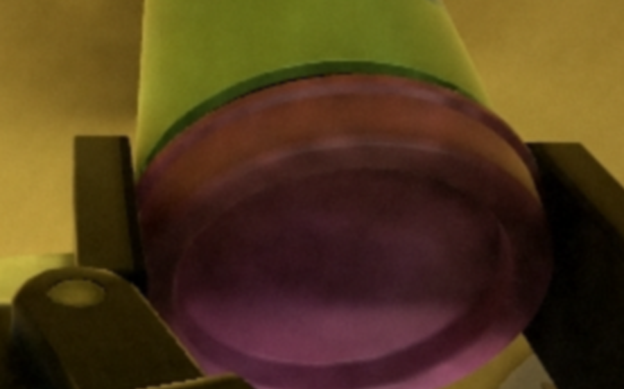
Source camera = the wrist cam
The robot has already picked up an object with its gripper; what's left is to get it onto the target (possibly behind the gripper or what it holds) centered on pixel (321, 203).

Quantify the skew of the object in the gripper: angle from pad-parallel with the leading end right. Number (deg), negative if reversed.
-1

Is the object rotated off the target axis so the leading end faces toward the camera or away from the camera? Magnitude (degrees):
away, 1 deg

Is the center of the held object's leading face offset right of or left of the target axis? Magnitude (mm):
right, 0.1 mm

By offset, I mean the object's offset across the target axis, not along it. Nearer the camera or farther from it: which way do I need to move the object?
Nearer the camera.

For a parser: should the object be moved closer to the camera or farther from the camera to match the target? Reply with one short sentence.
It should be moved closer to the camera.

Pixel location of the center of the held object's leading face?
(328, 231)

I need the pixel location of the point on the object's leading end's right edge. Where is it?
(542, 193)

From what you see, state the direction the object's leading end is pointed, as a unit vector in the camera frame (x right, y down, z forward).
[0.02, -0.65, 0.76]

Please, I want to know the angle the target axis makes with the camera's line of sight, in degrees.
47 deg

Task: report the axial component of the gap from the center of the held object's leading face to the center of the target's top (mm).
2.9 mm

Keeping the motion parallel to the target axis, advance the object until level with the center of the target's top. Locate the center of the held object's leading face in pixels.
(324, 213)

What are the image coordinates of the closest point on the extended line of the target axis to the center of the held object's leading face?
(325, 221)
